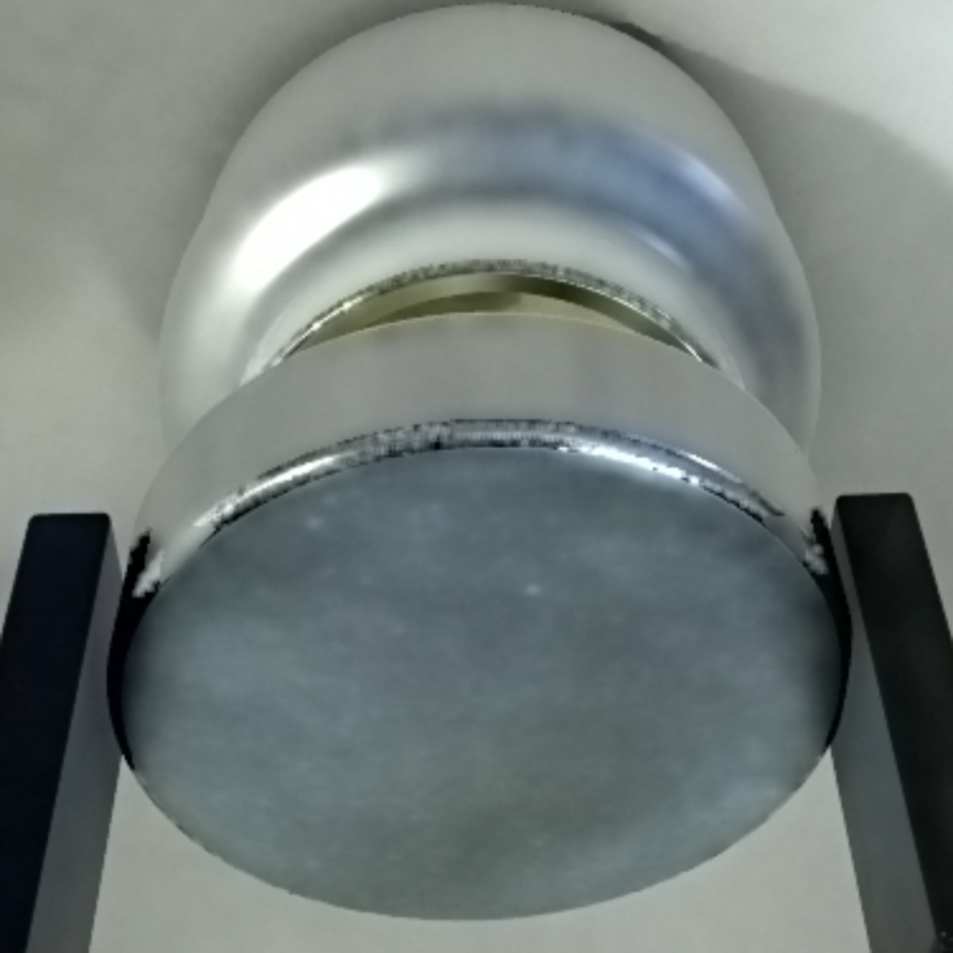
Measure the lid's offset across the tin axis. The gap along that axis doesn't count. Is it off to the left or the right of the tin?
left
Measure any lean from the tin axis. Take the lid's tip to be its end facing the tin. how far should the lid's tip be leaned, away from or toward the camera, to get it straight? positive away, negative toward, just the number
+14°
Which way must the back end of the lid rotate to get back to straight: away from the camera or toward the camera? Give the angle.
Toward the camera, 14°
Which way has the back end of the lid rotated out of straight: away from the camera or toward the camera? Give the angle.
Away from the camera, 14°
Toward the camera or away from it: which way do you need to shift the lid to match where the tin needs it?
Away
